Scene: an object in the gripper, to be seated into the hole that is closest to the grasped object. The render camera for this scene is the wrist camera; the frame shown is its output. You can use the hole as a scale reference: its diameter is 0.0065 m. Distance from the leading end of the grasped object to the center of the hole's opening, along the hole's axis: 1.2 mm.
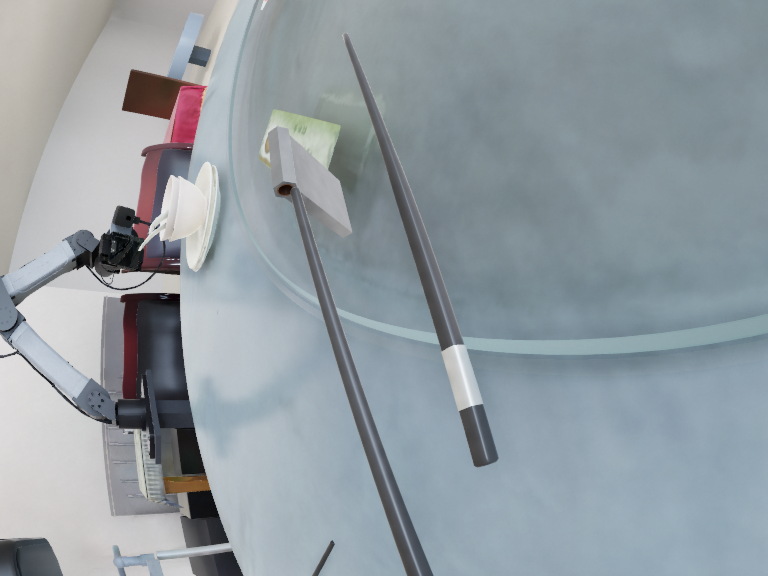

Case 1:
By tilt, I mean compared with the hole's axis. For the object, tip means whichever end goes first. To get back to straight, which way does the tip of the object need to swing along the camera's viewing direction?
Toward the camera

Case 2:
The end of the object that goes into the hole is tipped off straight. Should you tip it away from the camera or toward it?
toward

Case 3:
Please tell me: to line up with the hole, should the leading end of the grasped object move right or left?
Left

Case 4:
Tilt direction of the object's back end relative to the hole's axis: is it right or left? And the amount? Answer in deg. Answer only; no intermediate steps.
Right, 4.7°

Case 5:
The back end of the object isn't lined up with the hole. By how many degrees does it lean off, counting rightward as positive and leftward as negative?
+4.7°
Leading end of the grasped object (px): [294, 189]
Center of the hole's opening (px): [285, 190]
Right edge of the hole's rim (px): [293, 188]
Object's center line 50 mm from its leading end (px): [322, 286]
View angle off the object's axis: 46.5°
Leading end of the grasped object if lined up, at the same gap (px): [286, 192]
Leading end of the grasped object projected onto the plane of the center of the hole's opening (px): [294, 187]
